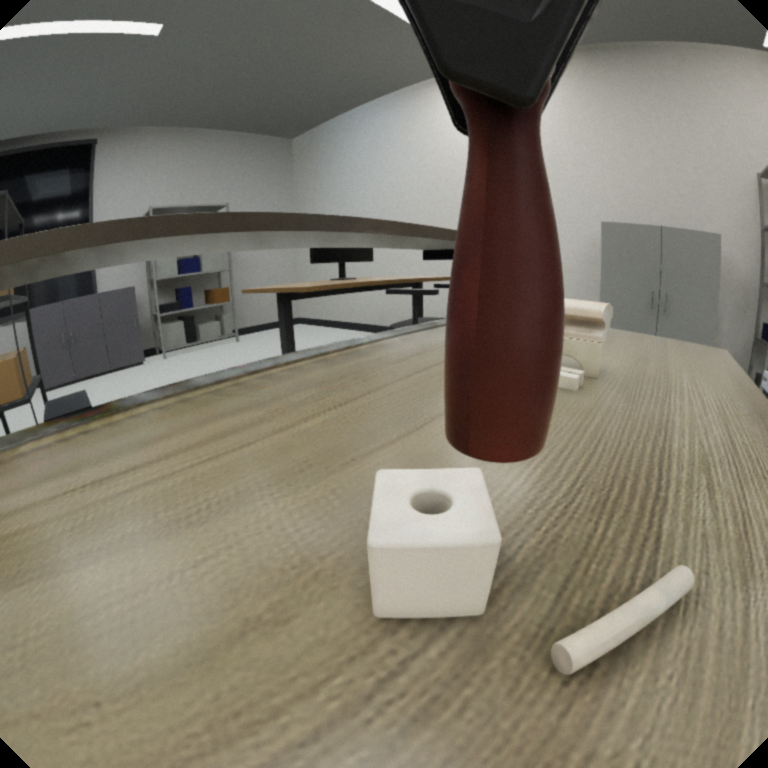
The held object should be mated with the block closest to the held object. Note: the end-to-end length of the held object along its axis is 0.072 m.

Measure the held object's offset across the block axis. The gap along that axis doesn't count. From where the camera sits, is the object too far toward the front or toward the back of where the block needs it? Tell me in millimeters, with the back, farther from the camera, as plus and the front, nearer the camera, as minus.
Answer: -14.1 mm

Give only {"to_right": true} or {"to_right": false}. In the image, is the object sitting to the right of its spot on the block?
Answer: {"to_right": true}

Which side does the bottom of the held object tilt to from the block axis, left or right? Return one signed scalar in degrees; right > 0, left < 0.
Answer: -1.1
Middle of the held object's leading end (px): x=495, y=439
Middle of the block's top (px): x=432, y=499
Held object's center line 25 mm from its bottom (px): x=507, y=289
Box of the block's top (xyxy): [365, 465, 505, 542]

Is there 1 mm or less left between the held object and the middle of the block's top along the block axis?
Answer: No
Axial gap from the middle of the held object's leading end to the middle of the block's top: 24.3 mm
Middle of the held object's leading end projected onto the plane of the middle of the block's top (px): x=480, y=543
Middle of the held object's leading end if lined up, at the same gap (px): x=435, y=405
